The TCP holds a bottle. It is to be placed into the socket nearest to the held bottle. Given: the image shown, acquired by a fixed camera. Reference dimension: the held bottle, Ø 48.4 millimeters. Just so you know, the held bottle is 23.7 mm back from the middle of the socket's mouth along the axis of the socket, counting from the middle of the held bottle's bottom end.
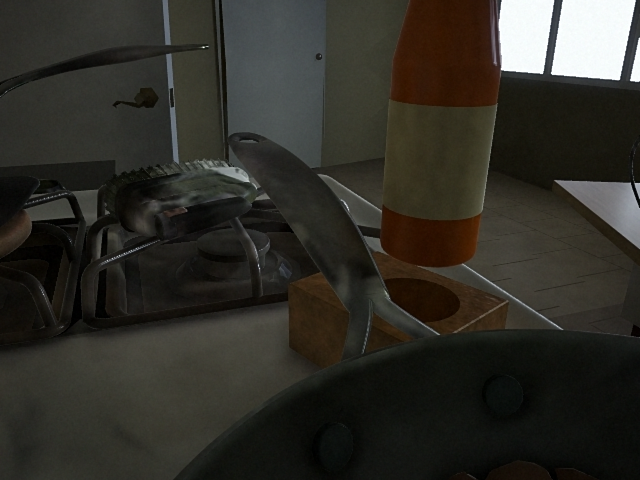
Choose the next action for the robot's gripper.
Move the bottle 6 mm left and 8 mm toward the camera. Then guide it straight in.

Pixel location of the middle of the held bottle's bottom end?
(426, 250)

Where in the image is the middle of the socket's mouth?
(410, 298)

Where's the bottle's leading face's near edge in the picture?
(425, 268)

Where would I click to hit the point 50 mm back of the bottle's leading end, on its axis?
(436, 154)

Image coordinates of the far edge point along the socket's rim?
(412, 278)

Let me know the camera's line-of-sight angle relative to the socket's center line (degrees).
63°

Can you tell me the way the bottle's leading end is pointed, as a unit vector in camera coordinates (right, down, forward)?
[-0.02, 0.93, 0.36]

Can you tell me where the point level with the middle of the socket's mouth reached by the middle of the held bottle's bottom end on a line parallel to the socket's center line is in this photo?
(423, 292)
